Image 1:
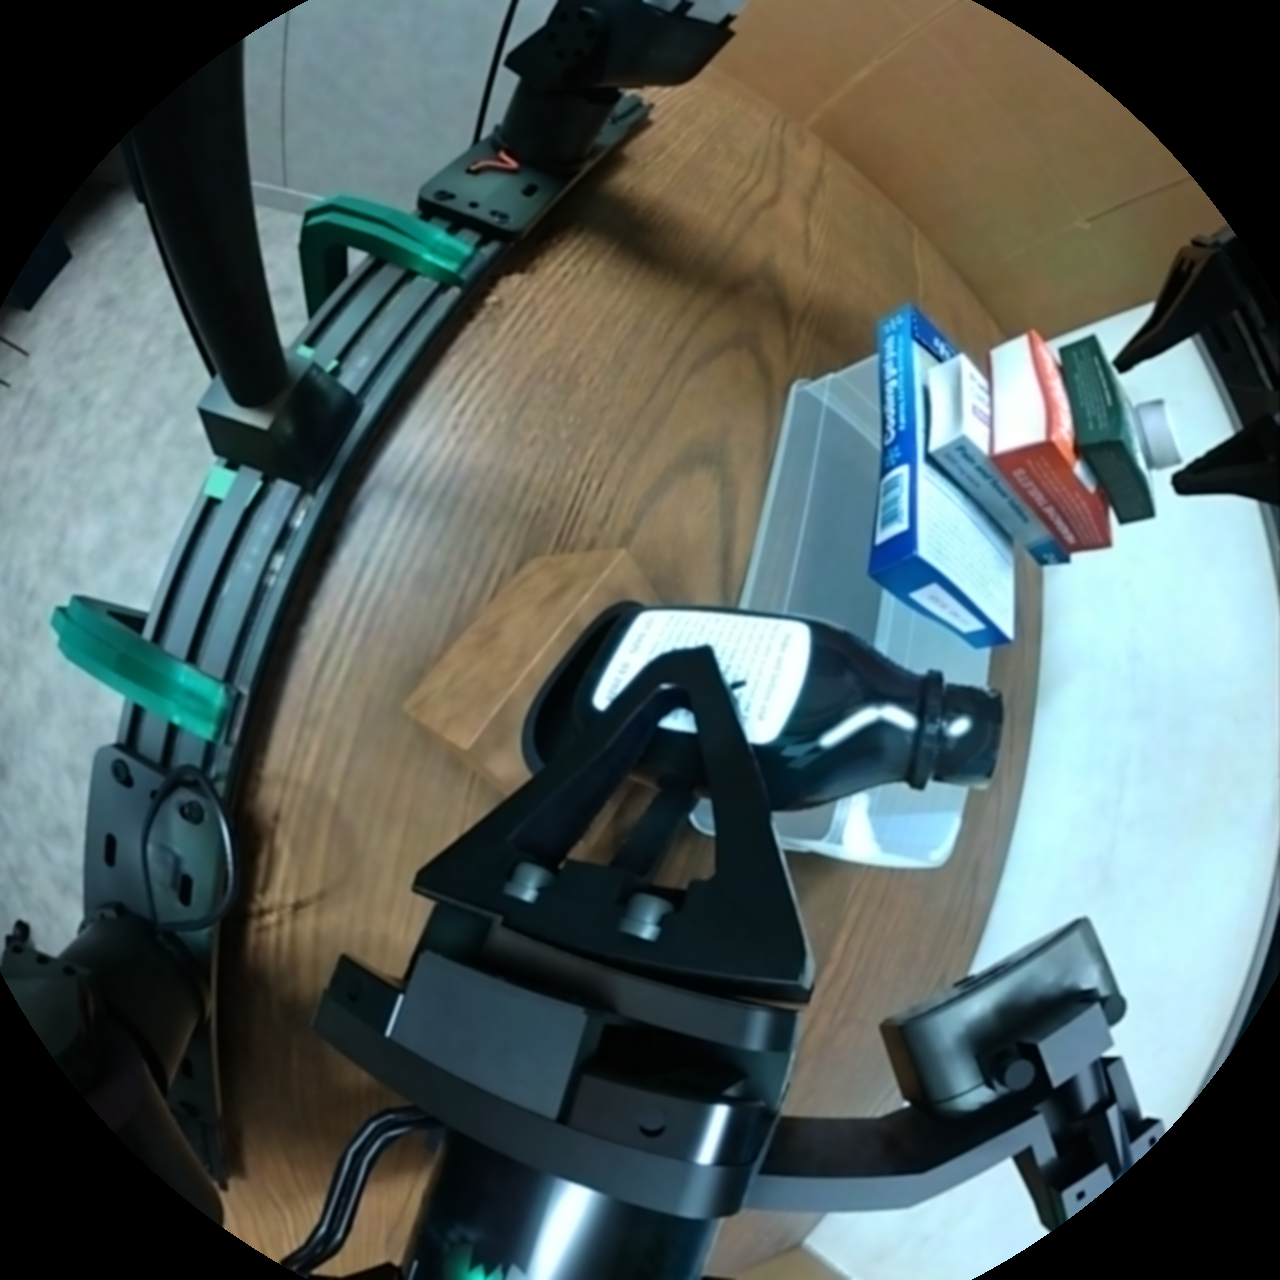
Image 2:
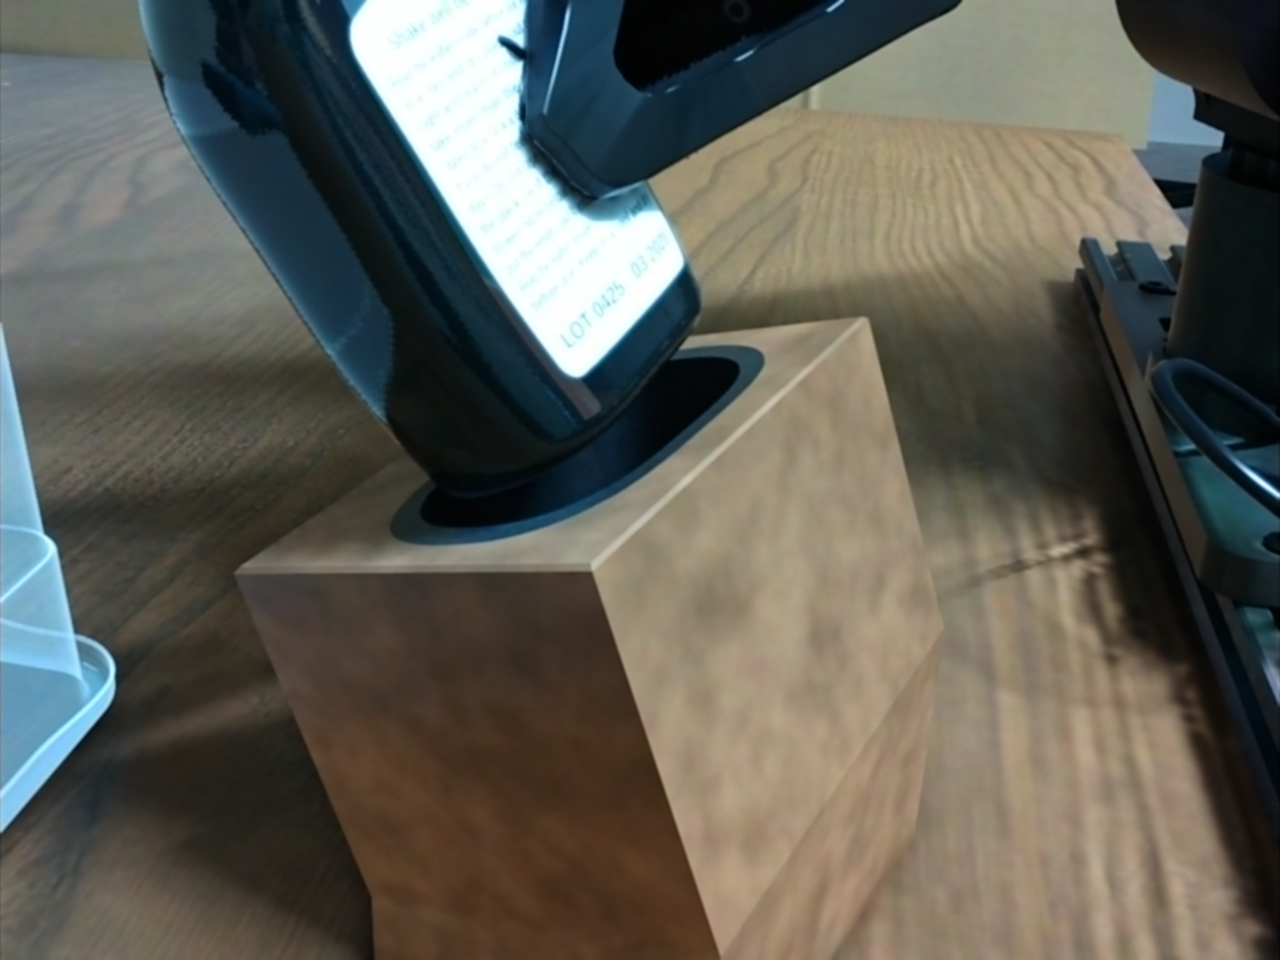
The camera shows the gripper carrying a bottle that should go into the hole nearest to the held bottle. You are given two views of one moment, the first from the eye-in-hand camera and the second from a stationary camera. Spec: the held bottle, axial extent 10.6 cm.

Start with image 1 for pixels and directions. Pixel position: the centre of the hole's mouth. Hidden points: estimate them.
(602, 695)
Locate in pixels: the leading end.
(614, 681)
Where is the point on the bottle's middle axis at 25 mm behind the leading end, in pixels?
(688, 694)
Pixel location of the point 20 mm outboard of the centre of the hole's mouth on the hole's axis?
(647, 706)
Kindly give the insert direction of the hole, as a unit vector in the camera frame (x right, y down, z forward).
[-0.70, -0.07, 0.72]
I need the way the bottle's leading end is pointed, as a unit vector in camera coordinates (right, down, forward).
[-0.85, -0.10, 0.51]
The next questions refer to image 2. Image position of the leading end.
(585, 401)
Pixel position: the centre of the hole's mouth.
(586, 434)
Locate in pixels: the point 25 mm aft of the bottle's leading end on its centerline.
(485, 247)
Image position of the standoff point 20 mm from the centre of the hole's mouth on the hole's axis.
(544, 301)
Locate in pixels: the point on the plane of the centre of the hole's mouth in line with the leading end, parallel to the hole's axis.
(598, 442)
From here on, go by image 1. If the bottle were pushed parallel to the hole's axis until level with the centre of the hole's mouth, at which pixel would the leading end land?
(601, 678)
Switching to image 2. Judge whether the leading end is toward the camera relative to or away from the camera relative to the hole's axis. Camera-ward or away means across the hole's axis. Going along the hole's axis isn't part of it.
toward
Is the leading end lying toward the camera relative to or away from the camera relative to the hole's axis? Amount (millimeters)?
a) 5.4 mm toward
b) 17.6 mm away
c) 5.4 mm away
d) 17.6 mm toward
a
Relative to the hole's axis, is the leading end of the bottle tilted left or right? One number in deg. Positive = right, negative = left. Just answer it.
+15
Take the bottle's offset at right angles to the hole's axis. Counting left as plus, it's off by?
-1.2 mm
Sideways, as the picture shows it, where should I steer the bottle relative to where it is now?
Further left
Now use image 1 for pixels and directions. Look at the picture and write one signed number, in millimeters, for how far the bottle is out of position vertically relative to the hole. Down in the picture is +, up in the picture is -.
-5.1 mm
